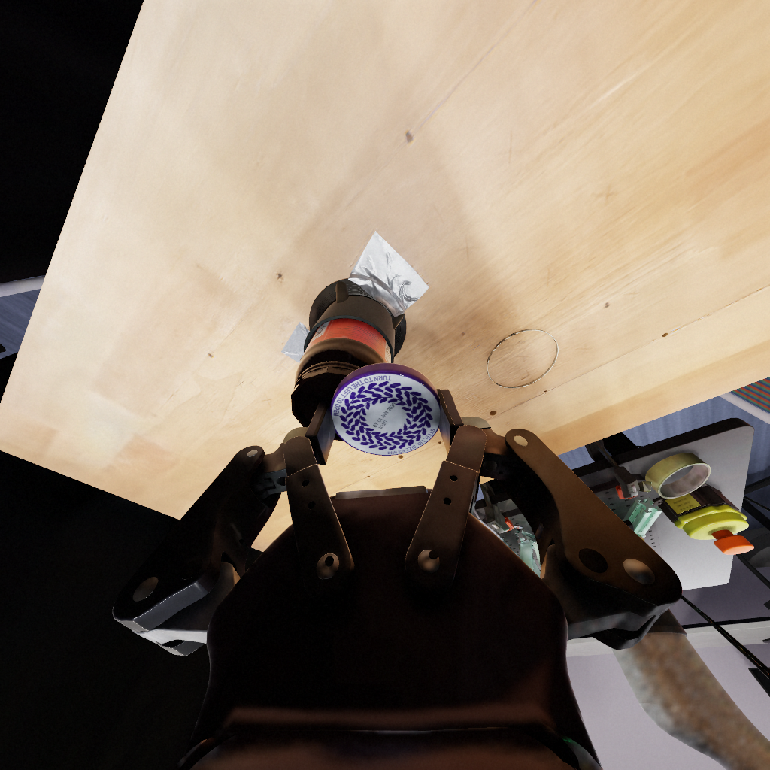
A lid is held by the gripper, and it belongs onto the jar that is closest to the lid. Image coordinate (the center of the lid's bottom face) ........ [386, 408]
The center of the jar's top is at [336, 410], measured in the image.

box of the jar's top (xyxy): [291, 372, 381, 441]
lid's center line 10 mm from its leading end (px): [385, 419]
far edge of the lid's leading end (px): [378, 444]
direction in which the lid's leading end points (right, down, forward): [0.01, -0.57, 0.82]
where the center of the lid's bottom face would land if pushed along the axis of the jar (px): [386, 403]
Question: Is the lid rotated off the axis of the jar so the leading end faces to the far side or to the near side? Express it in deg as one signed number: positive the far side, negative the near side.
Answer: 1
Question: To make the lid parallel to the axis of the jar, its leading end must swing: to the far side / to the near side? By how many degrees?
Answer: near side, 1°
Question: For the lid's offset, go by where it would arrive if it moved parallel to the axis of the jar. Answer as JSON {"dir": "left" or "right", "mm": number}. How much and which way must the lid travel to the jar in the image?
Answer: {"dir": "left", "mm": 30.8}
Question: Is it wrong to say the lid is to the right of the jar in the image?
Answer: No
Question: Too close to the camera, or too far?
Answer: Too close.
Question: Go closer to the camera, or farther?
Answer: Farther.
